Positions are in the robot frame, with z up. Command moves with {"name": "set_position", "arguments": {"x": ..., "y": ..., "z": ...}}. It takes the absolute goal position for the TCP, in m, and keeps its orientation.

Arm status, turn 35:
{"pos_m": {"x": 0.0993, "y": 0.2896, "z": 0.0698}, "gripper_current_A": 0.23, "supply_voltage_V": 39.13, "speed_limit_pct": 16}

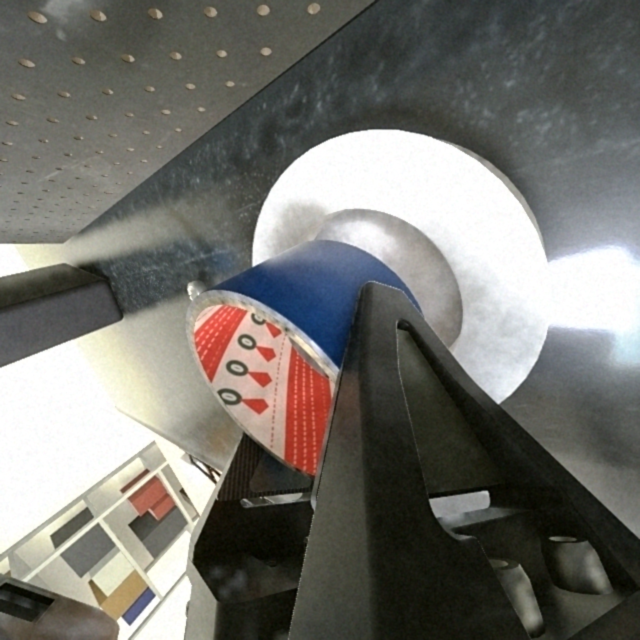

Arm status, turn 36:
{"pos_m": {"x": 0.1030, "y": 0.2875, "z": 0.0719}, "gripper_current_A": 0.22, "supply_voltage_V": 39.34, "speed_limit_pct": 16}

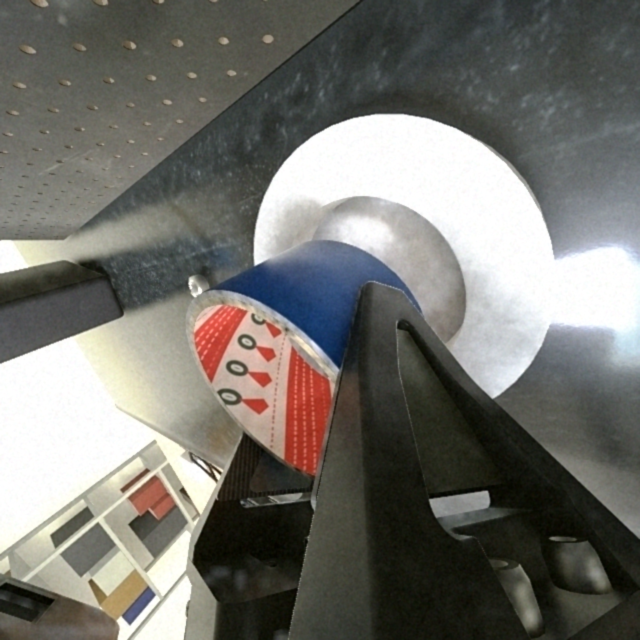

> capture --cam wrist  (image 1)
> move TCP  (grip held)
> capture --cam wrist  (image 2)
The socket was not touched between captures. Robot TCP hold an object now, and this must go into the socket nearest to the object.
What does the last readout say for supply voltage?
39.34 V

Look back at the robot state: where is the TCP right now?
{"x": 0.1030, "y": 0.2875, "z": 0.0719}

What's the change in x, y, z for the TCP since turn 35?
{"x": 0.0037, "y": -0.0021, "z": 0.0021}

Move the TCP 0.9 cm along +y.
{"name": "set_position", "arguments": {"x": 0.1030, "y": 0.2965, "z": 0.0719}}
